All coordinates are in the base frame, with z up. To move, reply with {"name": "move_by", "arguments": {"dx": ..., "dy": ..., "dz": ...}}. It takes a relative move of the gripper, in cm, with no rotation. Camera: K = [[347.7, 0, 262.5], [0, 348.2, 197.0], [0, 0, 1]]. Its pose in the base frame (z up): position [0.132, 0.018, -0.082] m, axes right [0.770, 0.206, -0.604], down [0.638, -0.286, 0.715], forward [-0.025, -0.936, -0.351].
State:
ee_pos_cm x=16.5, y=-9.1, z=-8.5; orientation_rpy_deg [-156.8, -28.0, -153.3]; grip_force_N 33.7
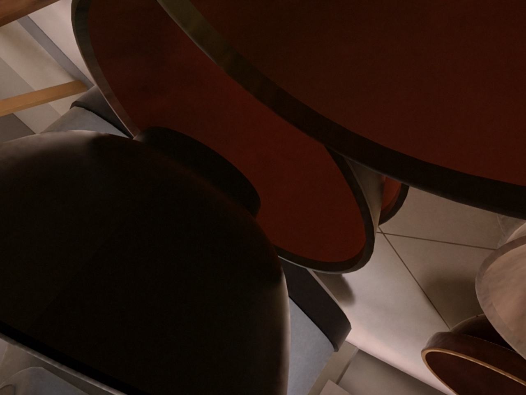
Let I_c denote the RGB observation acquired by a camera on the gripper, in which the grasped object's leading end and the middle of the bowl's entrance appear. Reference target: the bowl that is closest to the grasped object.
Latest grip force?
33.7 N
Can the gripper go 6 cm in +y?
{"name": "move_by", "arguments": {"dx": 0.0, "dy": 6.0, "dz": 0.0}}
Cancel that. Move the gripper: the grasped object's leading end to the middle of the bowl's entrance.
{"name": "move_by", "arguments": {"dx": 0.2, "dy": 0.6, "dz": -0.4}}
